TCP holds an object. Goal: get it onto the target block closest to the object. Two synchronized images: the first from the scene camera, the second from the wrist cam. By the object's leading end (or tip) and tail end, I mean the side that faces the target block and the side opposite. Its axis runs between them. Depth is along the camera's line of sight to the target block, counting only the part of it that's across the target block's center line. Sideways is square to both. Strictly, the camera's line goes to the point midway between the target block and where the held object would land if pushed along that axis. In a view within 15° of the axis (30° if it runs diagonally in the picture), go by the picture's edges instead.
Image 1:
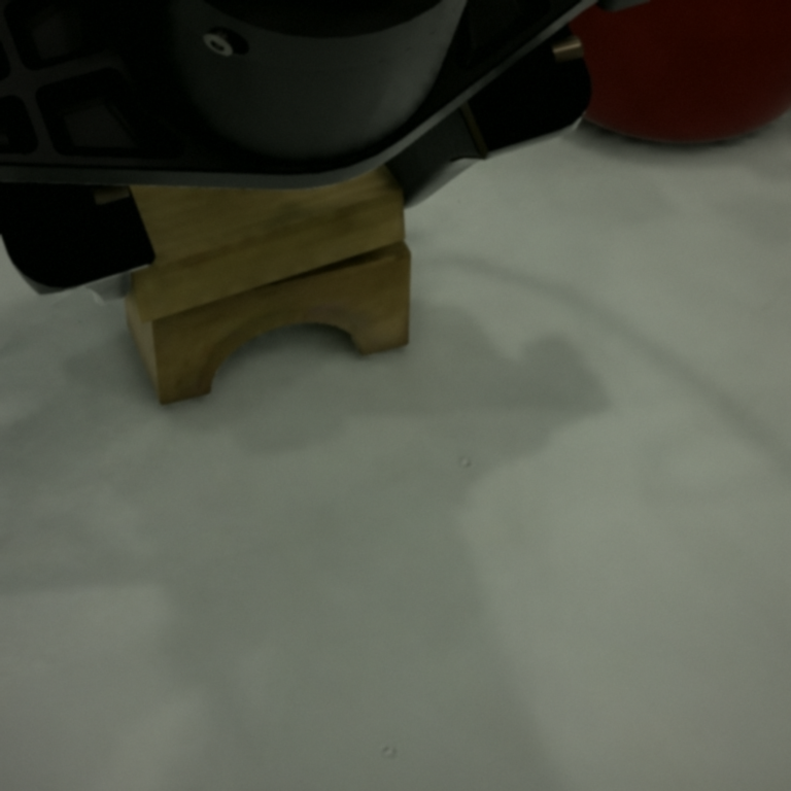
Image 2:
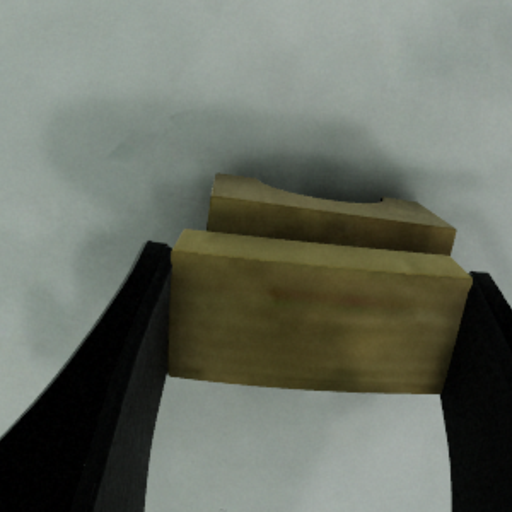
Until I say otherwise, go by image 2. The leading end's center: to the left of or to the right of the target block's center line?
Left
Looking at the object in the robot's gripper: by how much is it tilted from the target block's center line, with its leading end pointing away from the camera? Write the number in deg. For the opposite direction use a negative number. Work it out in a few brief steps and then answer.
If it were straight, the object would be seen about 27° from end-on
It's seen about 26° from end-on
Its tail end leans 27 - 26 = 1° nearer to the camera, so its leading end points further from the camera
=> +1
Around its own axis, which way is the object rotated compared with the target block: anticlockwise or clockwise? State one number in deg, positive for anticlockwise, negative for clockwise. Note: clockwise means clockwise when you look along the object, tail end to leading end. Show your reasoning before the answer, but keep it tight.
Across its leading end, its midline runs from (179, 288) to (437, 311)
Matched to the target block, that would run from (180, 283) to (436, 316)
So it's rolled about 3° anticlockwise
=> +3
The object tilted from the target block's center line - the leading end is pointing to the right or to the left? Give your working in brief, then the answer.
Leading end at (313, 302)
10 mm back along its center line: (317, 323)
If it were straight, that would be at (320, 323)
The difference has a component of 2.9 px to the left
At about 4.83 px/mm, that's 2.9 / 4.83 = 0.6 mm
Its tail end leans asin(0.6 / 10) = 3° that way, so its leading end points to the right
=> Right
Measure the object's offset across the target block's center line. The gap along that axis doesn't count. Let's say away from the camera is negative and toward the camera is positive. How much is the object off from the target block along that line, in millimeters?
-2.7 mm
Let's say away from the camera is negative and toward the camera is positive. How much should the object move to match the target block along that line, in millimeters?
+2.7 mm
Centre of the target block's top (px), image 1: (263, 241)
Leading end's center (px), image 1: (253, 242)
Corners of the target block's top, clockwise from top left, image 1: (114, 230), (367, 175), (413, 252), (150, 313)
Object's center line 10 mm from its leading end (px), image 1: (248, 206)
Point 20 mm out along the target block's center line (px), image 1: (260, 169)
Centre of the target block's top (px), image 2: (330, 272)
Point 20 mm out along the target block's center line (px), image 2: (349, 310)
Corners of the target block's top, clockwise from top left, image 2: (209, 193), (459, 228), (429, 335), (195, 315)
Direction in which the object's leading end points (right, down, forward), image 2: [-0.08, -0.24, 0.97]
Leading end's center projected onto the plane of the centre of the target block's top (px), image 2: (309, 293)
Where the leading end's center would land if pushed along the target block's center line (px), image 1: (253, 261)
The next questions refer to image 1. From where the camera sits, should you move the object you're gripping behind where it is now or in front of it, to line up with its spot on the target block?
Behind
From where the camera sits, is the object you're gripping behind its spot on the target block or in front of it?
In front
